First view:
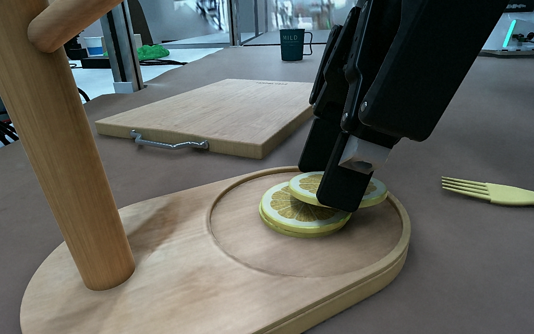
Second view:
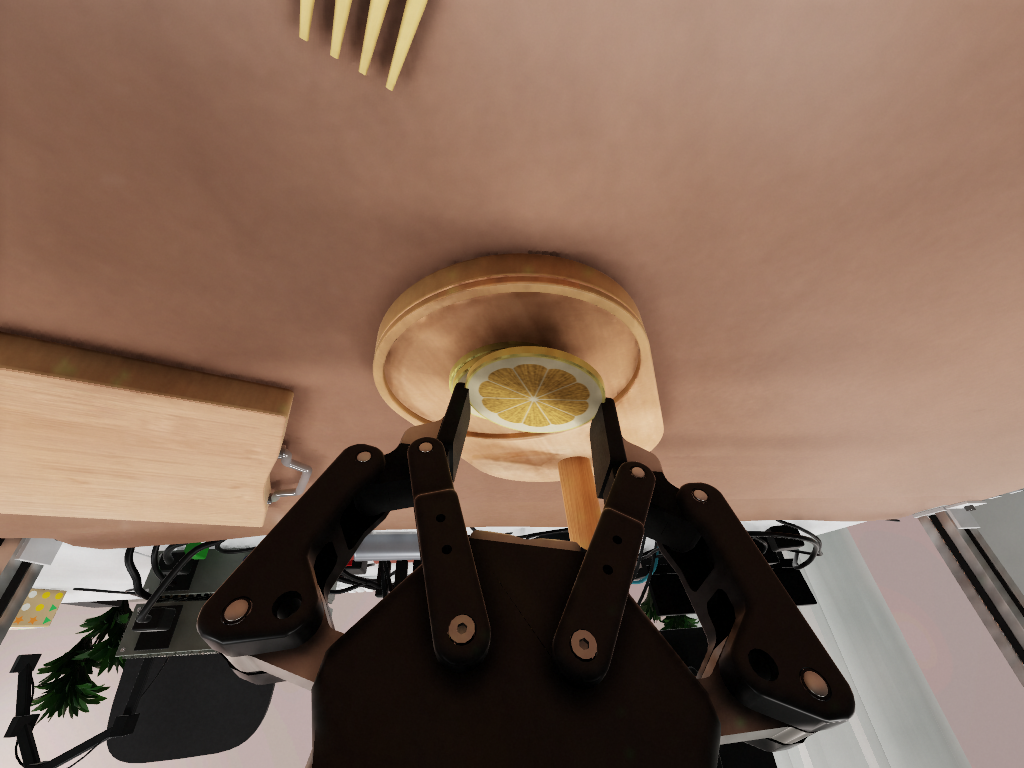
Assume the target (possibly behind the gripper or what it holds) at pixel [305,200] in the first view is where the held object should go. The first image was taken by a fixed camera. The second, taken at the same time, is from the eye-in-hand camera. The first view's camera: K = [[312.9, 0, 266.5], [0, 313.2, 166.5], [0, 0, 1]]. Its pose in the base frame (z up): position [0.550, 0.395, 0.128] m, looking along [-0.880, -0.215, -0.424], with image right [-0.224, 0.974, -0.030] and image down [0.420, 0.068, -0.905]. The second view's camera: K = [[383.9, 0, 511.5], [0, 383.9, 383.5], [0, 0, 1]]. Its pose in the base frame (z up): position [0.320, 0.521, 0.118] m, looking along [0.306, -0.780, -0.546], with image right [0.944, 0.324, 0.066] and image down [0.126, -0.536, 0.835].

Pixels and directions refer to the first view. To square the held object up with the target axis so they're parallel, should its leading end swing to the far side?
Yes
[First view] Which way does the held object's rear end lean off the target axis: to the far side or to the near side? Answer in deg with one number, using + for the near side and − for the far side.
-10
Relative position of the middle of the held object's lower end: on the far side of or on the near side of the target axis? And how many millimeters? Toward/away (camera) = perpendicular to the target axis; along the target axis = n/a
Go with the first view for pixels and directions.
Near side, 2.6 mm
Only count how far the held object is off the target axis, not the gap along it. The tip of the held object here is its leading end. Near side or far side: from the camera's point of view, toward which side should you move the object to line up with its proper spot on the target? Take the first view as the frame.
Far side
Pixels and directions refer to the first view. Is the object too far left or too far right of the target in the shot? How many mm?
Right, 18.3 mm
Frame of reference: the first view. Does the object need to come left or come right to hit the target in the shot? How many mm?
Left, 18.3 mm
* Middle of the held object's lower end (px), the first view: (336, 190)
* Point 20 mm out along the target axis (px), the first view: (306, 172)
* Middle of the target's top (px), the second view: (514, 393)
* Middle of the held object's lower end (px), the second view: (534, 391)
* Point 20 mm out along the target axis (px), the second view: (517, 431)
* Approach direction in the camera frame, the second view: [-0.07, -0.83, 0.55]
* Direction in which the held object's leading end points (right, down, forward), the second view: [0.10, -0.81, 0.58]
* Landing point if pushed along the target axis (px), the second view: (532, 371)
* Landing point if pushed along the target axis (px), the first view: (335, 204)
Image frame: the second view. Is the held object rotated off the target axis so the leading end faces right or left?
Right
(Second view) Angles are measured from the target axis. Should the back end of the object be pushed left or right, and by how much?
Right, 10°
